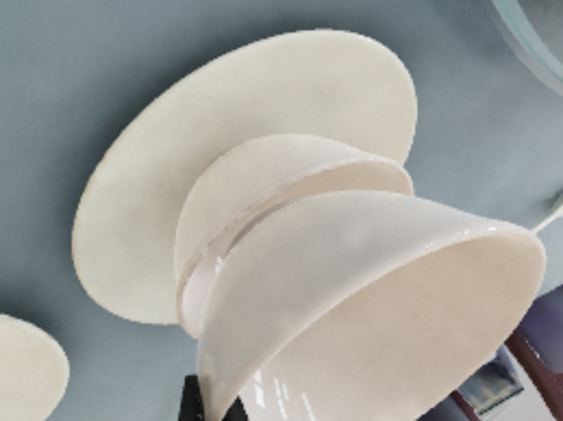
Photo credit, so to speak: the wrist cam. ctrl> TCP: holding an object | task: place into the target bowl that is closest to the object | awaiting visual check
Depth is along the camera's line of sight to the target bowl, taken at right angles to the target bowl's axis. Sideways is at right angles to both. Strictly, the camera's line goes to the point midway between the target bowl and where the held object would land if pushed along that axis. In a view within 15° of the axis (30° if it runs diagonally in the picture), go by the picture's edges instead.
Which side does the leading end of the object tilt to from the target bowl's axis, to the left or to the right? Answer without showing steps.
left
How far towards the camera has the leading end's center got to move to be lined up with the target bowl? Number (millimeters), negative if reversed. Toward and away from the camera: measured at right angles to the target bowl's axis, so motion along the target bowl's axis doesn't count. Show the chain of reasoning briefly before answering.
Leading end at (282, 251), target bowl at (299, 263)
Gap along the axis ≈ 5.0 mm
Pushed straight in, it lands at (275, 241)
Its miss has a component of 32.5 px nearer to the camera
Scale that way ≈ 1.2 px/mm
Offset = 32.5 / 1.2 = 27.1 mm
So: -27.1
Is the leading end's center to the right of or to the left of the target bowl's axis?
left
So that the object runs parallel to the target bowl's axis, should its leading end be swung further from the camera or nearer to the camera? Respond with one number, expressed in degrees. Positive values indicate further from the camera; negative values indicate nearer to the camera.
-6
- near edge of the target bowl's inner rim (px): (258, 204)
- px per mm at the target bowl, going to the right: 2.4
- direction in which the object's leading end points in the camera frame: [-0.38, -0.57, 0.73]
